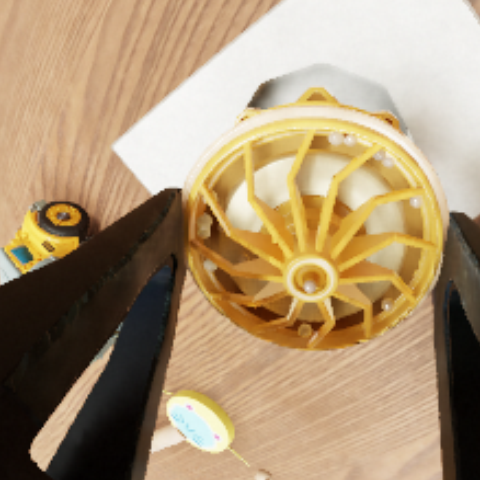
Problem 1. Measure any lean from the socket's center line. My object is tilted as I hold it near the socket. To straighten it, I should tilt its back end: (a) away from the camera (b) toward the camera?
a
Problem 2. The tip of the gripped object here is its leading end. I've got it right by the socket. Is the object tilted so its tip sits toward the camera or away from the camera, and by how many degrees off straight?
Tip away from the camera, 2.7°
